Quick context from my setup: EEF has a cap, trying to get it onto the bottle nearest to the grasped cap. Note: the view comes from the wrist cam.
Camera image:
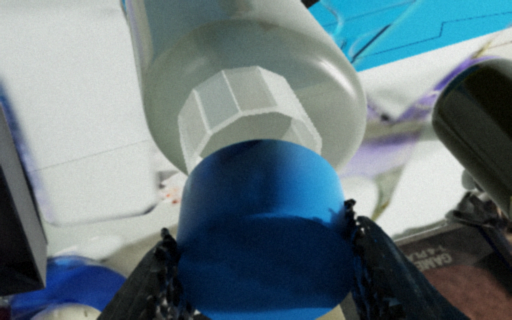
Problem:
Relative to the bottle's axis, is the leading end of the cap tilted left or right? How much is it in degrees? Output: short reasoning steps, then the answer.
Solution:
Leading end at [262, 204]
20 mm back along its center line: [266, 271]
If it were straight, that would be at [289, 272]
The difference has a component of 20.6 px left
At about 4.87 px/mm, that's 20.6 / 4.87 = 4.2 mm
Its rear end leans asin(4.2 / 20) = 12° that way, so its leading end points right
=> right, 12°
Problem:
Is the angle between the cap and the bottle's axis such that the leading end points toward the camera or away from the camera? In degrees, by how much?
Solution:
away, 7°
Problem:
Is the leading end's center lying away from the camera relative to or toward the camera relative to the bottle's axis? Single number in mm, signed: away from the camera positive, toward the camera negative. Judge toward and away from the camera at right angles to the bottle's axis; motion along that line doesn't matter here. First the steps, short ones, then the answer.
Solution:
Leading end at [262, 204], bottle at [257, 164]
Gap along the axis ≈ 6.0 mm
Pushed straight on, it lands at [256, 187]
Its miss has a component of 21.1 px away from the camera
Scale that way ≈ 2.94 px/mm
Offset = 21.1 / 2.94 = 7.2 mm
=> 7.2
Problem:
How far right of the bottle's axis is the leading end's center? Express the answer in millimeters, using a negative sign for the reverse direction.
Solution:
-2.4
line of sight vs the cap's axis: 43°
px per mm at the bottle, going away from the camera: 3.1
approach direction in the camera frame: [-0.26, -0.63, 0.73]
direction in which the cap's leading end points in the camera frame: [-0.03, -0.61, 0.79]
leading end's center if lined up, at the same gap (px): [264, 181]
